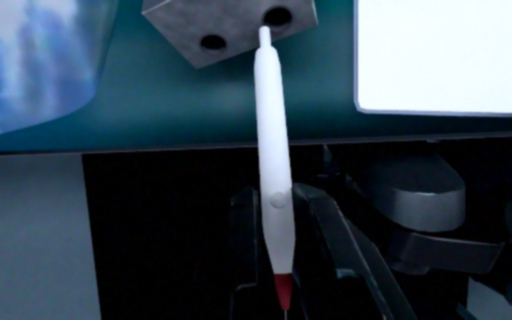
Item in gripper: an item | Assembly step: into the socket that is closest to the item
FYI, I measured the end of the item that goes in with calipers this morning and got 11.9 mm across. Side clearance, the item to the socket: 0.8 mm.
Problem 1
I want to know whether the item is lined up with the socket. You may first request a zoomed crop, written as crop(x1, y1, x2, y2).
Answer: crop(190, 0, 340, 150)
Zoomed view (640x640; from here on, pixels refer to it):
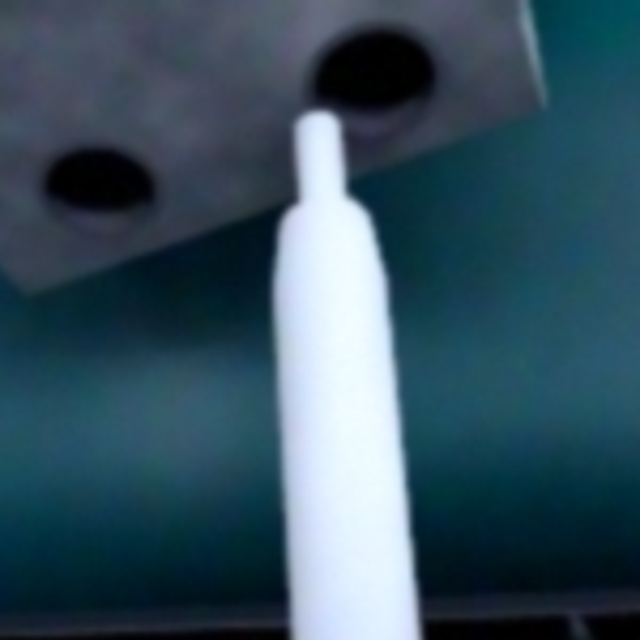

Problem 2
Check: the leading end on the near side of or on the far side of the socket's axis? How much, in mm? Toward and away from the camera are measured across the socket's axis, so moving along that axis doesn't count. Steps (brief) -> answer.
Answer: Leading end at (317, 130), socket at (374, 85)
Gap along the axis ≈ 3.3 mm
Pushed straight in, it lands at (316, 108)
Its miss has a component of 15.1 px to the far side
Scale that way ≈ 7.37 px/mm
Offset = 15.1 / 7.37 = 2.0 mm
So: far side, 2.0 mm

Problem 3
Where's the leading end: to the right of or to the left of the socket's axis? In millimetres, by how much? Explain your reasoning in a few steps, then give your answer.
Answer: Leading end at (317, 130), socket at (374, 85)
Gap along the axis ≈ 3.3 mm
Pushed straight in, it lands at (316, 108)
Its miss has a component of 60.1 px left
Scale that way ≈ 8.92 px/mm
Offset = 60.1 / 8.92 = 6.7 mm
So: left, 6.7 mm

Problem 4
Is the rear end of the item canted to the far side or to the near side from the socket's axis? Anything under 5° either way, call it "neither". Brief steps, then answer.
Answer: If it were straight, the item would be seen about 43° from end-on
It's seen about 44° from end-on
Its rear end leans 44 - 43 = 1° to the far side, so its leading end points to the near side
So: neither

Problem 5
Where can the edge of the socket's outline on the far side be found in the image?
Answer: (377, 134)

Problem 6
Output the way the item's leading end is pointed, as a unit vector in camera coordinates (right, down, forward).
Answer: [-0.04, -0.94, 0.35]

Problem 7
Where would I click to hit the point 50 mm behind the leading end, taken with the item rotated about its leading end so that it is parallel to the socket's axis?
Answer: (345, 519)

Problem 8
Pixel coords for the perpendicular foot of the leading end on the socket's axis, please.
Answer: (376, 107)

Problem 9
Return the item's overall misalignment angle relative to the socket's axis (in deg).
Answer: 1°
